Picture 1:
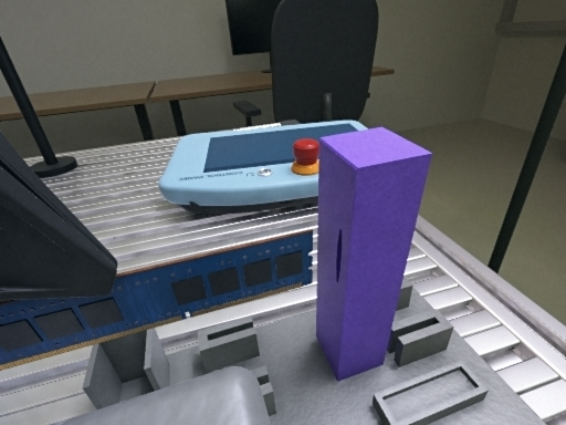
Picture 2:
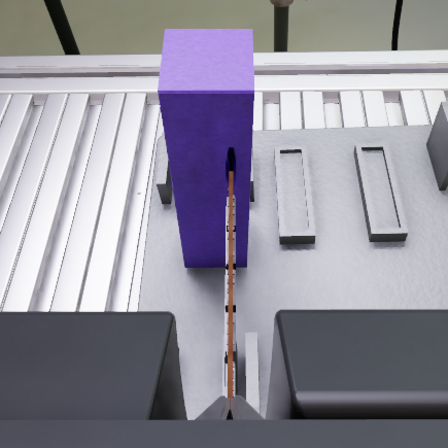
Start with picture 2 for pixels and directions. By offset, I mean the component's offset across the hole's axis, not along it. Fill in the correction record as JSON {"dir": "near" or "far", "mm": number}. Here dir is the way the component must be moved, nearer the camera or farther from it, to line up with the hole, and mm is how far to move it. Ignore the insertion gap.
{"dir": "far", "mm": 4}
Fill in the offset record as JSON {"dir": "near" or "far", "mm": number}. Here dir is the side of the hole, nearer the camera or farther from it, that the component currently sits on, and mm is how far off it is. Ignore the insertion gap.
{"dir": "near", "mm": 4}
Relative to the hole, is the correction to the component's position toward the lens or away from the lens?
Away from the lens
